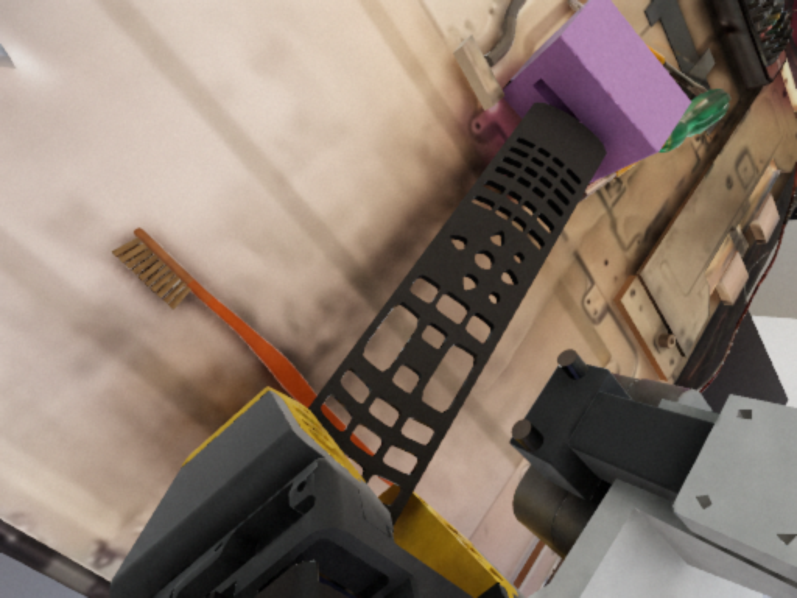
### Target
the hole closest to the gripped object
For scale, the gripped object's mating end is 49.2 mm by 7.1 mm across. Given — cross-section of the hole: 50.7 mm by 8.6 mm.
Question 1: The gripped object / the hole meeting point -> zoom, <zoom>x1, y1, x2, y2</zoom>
<zoom>250, 0, 670, 420</zoom>
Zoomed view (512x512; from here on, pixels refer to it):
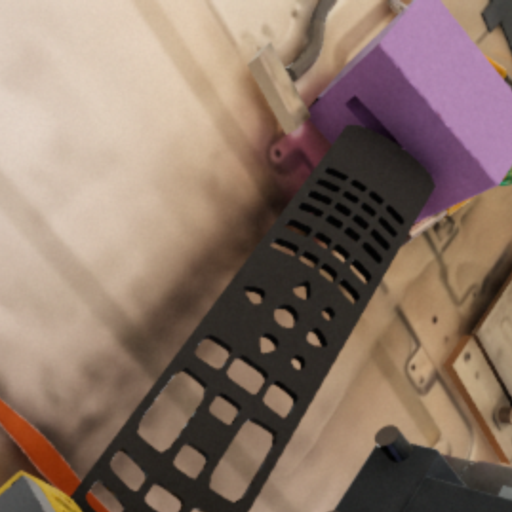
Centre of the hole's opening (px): [386, 139]
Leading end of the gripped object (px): [393, 150]
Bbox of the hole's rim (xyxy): [347, 95, 423, 182]
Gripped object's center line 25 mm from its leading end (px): [372, 181]
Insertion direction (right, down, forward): [0.59, -0.74, 0.31]
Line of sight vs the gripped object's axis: 37 degrees
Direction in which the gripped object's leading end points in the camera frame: [0.53, -0.73, 0.42]
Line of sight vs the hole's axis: 44 degrees
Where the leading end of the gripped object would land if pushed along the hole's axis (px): [396, 146]
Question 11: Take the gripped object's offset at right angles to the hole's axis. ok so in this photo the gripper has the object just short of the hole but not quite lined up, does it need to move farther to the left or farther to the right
farther to the left
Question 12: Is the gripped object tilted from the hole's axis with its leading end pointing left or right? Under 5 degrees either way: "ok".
ok
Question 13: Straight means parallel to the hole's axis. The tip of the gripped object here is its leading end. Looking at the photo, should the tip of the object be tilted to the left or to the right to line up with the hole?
To the right.
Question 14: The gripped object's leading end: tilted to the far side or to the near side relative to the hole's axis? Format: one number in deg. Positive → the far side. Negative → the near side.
+7
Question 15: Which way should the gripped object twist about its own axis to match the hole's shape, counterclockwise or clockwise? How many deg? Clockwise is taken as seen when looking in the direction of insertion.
14 degrees clockwise
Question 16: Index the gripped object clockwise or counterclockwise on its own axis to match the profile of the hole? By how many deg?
14 degrees clockwise
